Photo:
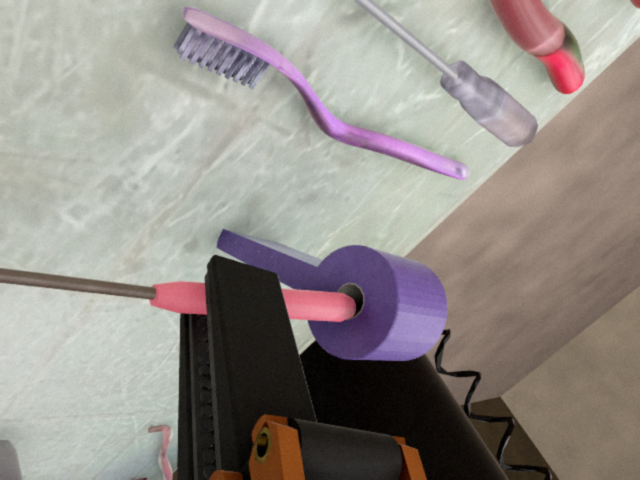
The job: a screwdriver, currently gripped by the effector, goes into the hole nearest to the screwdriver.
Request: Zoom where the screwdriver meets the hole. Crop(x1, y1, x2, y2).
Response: crop(270, 250, 390, 370)
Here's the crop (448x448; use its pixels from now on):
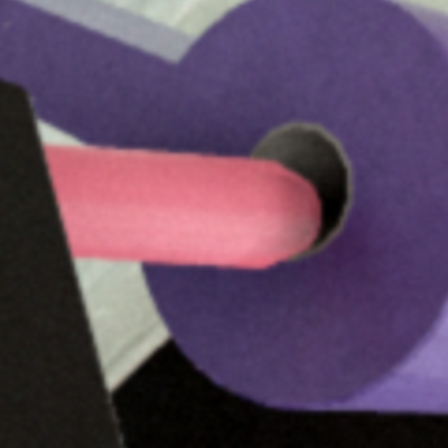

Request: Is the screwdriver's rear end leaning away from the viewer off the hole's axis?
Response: Yes

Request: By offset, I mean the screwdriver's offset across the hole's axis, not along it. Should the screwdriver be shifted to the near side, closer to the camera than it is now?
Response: No

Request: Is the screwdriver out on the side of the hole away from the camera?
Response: No

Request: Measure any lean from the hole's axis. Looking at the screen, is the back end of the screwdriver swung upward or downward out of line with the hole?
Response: downward

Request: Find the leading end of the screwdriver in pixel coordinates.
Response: (295, 216)

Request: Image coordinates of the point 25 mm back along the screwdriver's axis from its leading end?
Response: (85, 198)

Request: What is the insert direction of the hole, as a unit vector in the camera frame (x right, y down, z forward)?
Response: [0.62, 0.17, 0.77]

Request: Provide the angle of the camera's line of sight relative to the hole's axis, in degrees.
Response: 36.0°

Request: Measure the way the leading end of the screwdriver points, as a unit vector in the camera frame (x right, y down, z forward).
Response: [0.75, 0.14, 0.64]

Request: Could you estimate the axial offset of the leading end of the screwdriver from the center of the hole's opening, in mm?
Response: 2.9 mm
